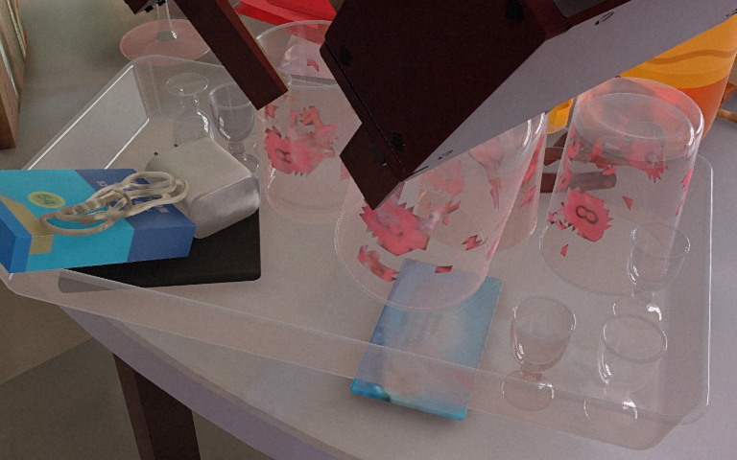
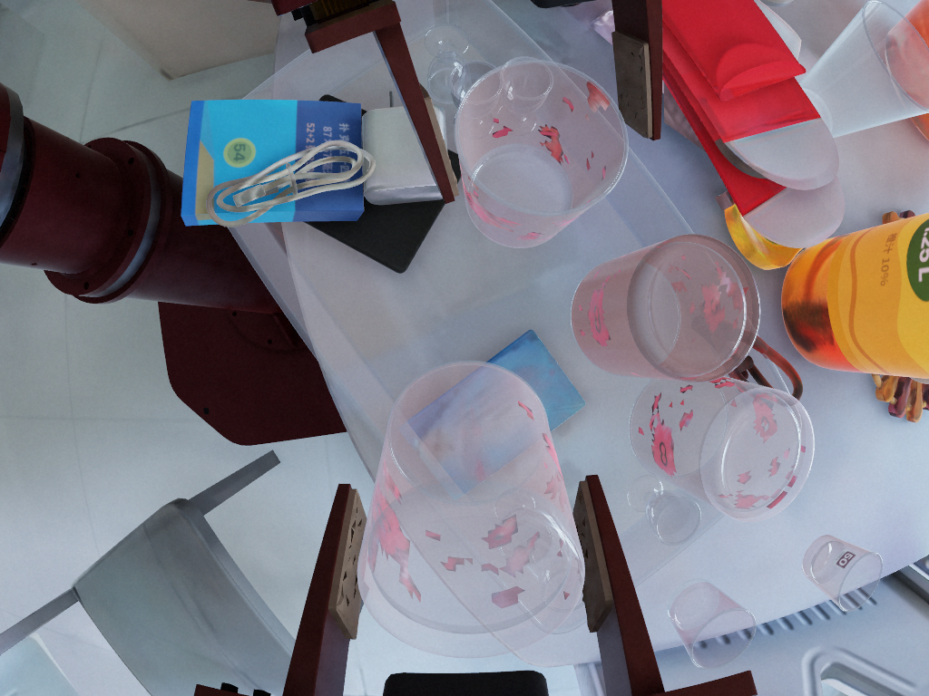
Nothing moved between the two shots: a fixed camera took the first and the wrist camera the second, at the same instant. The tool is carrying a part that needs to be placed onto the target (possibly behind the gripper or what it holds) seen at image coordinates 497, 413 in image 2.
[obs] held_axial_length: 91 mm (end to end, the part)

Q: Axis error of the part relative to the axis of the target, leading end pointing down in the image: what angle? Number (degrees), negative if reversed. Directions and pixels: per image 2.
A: -15
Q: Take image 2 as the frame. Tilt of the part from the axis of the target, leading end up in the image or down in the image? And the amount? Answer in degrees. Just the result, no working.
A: Up, 15°
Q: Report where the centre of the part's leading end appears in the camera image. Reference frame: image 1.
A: (412, 245)
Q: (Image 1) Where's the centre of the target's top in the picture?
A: (433, 325)
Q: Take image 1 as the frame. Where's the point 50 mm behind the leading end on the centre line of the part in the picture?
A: (439, 169)
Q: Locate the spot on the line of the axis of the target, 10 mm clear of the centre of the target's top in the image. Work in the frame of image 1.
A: (434, 311)
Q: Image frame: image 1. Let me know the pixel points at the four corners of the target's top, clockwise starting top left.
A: (403, 256), (504, 278), (468, 407), (352, 378)
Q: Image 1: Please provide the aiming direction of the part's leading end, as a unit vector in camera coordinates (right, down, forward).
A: [-0.17, 0.59, 0.79]
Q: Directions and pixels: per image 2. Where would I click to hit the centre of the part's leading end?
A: (468, 437)
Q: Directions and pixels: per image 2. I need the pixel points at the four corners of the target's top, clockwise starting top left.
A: (405, 421), (532, 327), (588, 404), (464, 495)
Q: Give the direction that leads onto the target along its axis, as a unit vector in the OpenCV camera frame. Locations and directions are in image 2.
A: [0.00, -0.02, 1.00]
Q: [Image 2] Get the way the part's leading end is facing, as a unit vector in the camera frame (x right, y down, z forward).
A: [-0.01, -0.27, 0.96]
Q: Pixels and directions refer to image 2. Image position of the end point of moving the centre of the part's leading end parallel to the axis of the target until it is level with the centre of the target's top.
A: (466, 414)
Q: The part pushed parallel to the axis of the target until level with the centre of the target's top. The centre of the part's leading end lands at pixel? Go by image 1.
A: (405, 340)
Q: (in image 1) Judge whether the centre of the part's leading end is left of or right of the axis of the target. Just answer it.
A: Left
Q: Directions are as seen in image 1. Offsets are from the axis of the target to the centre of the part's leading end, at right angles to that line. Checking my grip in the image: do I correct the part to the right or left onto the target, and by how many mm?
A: Right, 12.4 mm
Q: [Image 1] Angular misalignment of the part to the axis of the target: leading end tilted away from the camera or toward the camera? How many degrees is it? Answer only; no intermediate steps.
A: Away, 11°
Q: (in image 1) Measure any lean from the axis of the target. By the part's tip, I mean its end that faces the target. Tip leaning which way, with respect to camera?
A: Away from the camera.
